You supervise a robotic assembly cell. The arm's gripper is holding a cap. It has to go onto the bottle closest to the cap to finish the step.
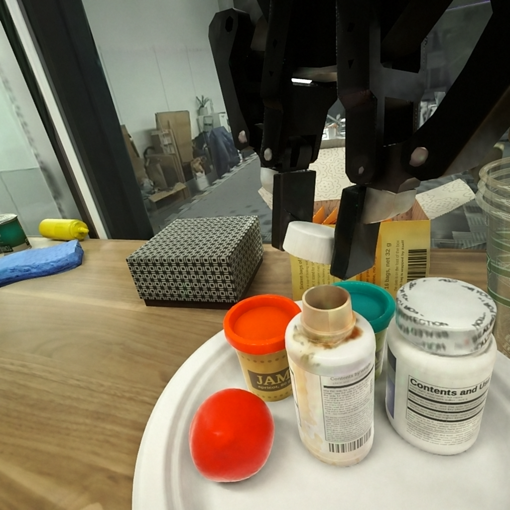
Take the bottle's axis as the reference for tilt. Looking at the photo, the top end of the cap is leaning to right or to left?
right
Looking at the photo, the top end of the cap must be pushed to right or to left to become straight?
left
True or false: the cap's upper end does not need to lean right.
true
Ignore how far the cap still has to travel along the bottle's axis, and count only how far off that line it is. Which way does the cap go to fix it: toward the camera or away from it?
Toward the camera, 5.0 mm.
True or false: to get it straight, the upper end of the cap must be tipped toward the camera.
True
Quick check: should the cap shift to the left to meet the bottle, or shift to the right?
It should shift to the right.
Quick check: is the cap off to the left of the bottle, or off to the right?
It's off to the left.
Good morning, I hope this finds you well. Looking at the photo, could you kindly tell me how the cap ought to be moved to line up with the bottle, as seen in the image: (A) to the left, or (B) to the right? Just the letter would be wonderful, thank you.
B
